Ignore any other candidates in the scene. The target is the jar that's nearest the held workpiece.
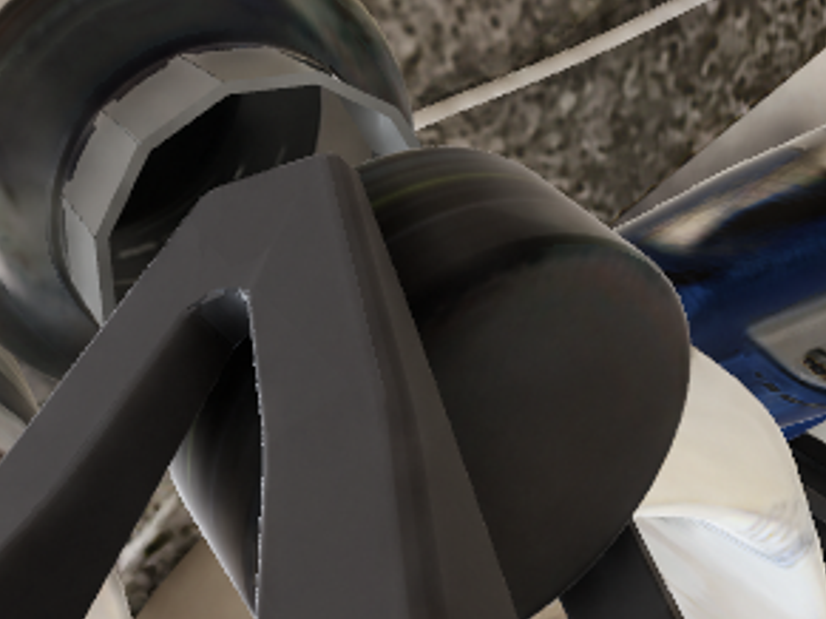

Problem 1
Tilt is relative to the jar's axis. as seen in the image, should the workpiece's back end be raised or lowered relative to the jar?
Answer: it should be raised.
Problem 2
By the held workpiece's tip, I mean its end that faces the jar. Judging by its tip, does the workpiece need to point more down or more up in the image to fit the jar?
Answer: down
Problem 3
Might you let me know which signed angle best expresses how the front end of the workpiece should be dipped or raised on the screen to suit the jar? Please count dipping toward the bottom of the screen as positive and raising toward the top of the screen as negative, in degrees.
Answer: +12°
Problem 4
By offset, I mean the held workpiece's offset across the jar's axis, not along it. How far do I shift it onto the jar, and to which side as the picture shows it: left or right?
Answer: 3.2 mm to the left
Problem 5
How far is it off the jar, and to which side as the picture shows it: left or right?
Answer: 3.2 mm to the right
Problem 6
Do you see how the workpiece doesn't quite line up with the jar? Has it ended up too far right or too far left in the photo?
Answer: It's ended up too far right.
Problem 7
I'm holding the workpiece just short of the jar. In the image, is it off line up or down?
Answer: down
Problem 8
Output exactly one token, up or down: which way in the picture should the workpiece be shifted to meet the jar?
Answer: up
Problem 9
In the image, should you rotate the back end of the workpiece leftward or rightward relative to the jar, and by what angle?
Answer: Leftward, 4°
